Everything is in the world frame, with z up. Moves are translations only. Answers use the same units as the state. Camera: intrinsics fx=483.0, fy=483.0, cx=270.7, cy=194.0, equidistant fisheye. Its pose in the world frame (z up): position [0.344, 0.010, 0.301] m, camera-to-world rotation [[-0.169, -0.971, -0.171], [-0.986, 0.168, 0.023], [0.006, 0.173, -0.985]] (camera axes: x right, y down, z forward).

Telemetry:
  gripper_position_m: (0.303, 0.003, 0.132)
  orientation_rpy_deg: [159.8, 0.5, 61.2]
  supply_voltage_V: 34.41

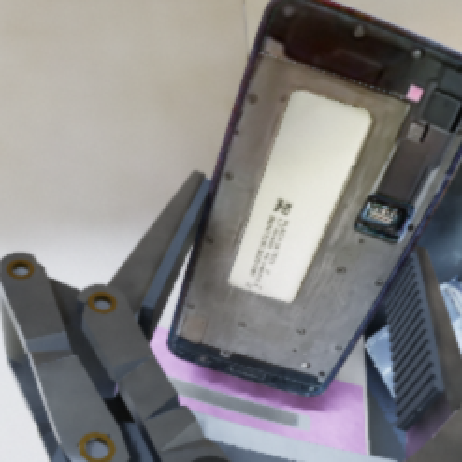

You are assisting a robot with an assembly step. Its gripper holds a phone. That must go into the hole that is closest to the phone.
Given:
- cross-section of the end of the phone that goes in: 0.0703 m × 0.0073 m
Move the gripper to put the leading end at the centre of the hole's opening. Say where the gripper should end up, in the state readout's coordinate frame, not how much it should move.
(0.283, 0.015, 0.122)

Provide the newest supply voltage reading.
34.41 V
